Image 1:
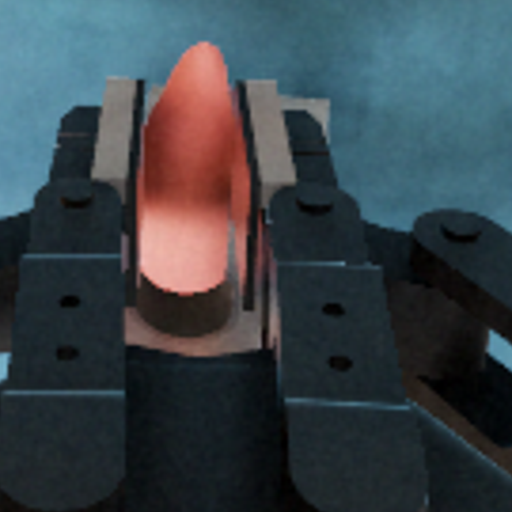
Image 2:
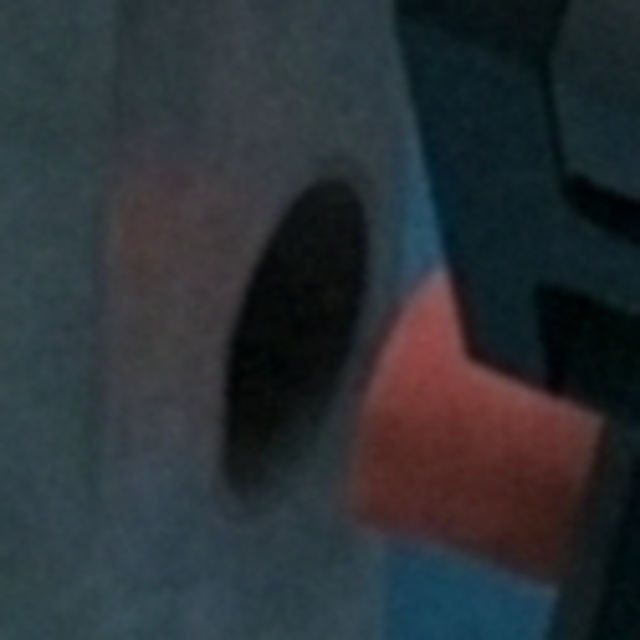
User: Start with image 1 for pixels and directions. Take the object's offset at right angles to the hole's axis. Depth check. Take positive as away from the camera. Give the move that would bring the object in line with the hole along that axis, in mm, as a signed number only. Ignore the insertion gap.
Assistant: -2
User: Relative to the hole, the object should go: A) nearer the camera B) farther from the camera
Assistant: A
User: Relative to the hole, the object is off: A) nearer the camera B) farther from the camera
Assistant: B
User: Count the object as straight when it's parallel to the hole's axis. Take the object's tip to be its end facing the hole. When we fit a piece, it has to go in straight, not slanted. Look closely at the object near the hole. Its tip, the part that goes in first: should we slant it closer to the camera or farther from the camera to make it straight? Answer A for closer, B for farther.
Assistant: B
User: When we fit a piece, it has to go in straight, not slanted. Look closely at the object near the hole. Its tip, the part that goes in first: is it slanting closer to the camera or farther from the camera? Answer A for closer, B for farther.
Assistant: A
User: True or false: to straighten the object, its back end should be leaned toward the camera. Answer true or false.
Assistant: true
